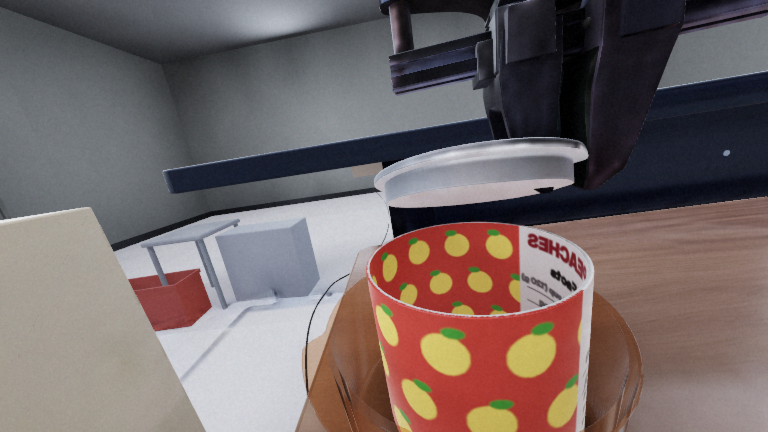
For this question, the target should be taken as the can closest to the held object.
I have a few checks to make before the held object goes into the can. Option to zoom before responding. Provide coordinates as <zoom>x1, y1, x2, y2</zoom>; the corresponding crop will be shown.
<zoom>340, 10, 710, 380</zoom>
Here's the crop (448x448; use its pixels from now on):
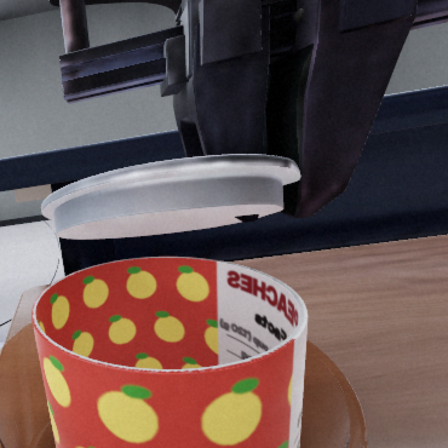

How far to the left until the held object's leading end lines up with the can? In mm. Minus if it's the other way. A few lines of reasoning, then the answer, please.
Lower end at (156, 227), can at (150, 293)
Gap along the axis ≈ 13.6 mm
Pushed straight in, it lands at (159, 271)
Its miss has a component of 10.6 px to the right
Scale that way ≈ 3.78 px/mm
Offset = 10.6 / 3.78 = 2.8 mm
Final answer: 2.8

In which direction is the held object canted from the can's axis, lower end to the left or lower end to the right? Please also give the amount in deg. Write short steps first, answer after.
Lower end at (156, 227)
10 mm back along its center line: (153, 193)
If it were straight, that would be at (154, 193)
The difference has a component of 0.8 px to the left
At about 3.7 px/mm, that's 0.8 / 3.7 = 0.2 mm
Its tail end leans asin(0.2 / 10) = 1° that way, so its lower end points to the right
Final answer: Right, 1 degree

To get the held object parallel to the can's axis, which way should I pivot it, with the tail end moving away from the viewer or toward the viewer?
Toward

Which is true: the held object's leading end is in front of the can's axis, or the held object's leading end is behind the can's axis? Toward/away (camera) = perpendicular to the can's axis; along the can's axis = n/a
Behind

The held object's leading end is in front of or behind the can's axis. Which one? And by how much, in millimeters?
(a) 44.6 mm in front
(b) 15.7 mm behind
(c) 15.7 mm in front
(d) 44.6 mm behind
b

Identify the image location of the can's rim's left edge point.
(41, 296)

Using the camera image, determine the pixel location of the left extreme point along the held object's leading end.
(59, 238)

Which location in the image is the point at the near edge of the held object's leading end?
(156, 212)

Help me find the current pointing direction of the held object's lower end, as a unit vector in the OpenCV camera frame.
[0.08, 1.00, -0.06]
